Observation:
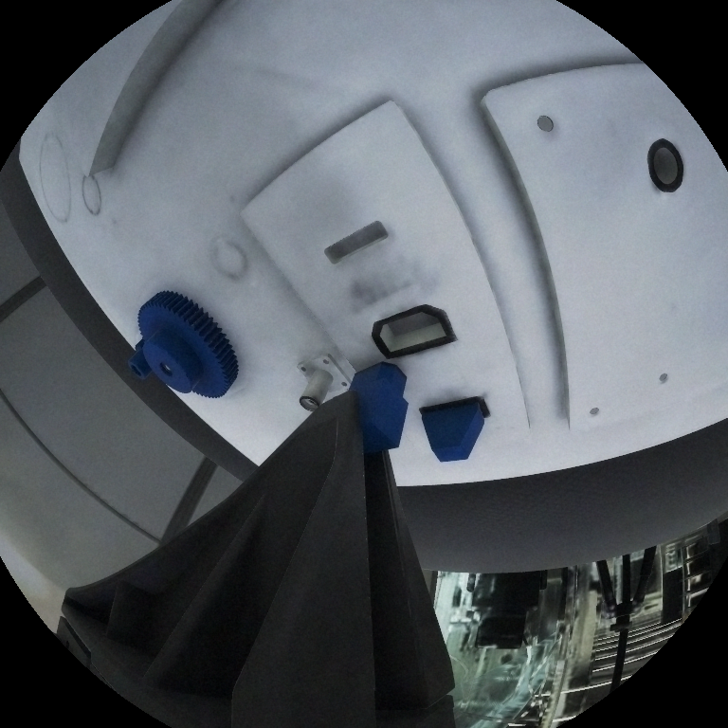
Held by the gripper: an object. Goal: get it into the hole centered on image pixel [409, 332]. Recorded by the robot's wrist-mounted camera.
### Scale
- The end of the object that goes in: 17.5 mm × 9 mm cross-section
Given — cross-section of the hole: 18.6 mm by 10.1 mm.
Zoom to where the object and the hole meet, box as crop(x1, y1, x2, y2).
crop(290, 250, 480, 440)
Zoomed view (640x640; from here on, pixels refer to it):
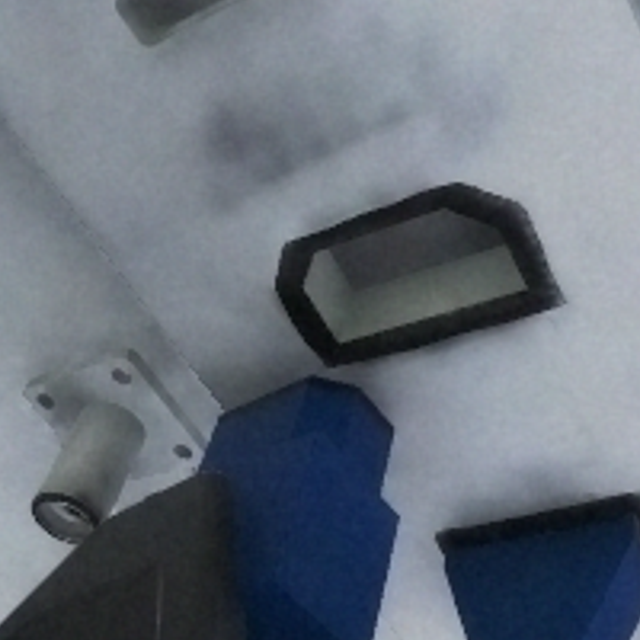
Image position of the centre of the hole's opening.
x=404, y=277
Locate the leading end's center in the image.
x=293, y=427
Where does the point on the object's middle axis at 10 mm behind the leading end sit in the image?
x=267, y=506
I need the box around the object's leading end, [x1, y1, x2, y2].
[218, 377, 389, 481]
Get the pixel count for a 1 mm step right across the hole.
12.1
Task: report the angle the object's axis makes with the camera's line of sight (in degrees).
47
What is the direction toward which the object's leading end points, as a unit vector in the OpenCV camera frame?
[0.26, -0.67, 0.70]
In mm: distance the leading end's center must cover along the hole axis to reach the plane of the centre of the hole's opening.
2.4 mm
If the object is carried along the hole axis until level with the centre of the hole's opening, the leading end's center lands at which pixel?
x=299, y=409
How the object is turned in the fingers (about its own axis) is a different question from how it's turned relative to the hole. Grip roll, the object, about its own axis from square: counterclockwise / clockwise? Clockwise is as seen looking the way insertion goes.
counterclockwise
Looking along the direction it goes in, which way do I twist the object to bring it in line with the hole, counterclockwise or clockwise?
Twist it 8° clockwise.
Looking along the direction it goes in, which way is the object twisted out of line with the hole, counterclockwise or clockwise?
It's twisted 8° counterclockwise out of line.
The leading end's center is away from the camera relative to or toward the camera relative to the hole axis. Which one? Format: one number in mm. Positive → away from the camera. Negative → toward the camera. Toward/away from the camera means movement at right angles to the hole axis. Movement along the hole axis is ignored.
18.7
